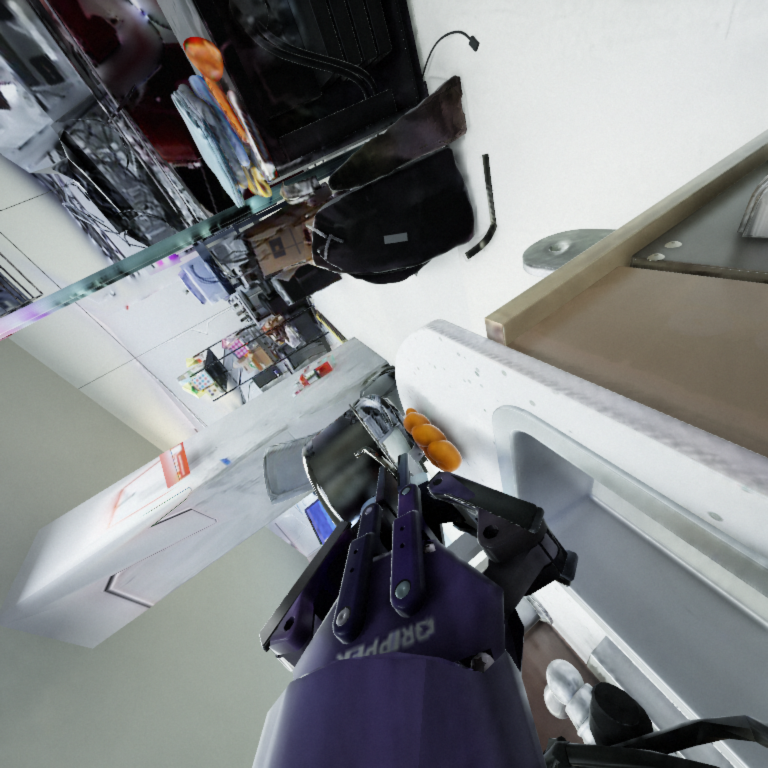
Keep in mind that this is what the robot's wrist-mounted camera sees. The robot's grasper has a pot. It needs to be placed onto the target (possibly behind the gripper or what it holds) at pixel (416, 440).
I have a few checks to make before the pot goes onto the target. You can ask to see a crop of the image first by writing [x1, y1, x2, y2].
[300, 370, 520, 590]
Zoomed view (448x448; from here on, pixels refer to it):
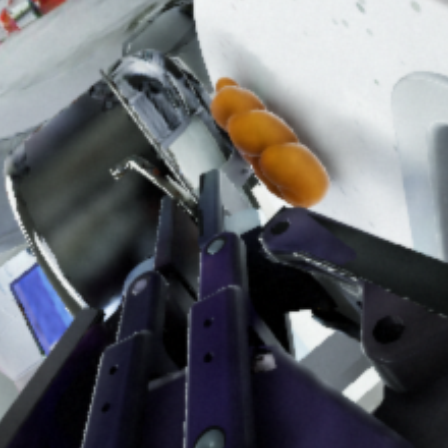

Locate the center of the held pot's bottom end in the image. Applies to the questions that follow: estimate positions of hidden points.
(186, 185)

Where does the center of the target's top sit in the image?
(236, 144)

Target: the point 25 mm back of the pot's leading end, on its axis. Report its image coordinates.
(141, 219)

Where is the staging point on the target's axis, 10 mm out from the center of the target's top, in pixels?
(219, 157)

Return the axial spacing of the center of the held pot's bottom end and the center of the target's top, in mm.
29.8

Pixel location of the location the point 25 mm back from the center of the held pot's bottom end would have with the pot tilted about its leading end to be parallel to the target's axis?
(140, 219)

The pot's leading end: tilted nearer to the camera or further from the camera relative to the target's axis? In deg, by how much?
3° nearer

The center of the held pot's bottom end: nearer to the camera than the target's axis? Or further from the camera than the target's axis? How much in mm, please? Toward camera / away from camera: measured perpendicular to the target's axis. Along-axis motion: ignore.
Hard to tell from this view: somewhere between 13.0 mm nearer and 10.0 mm further. I'd look again from closer, or from another side.
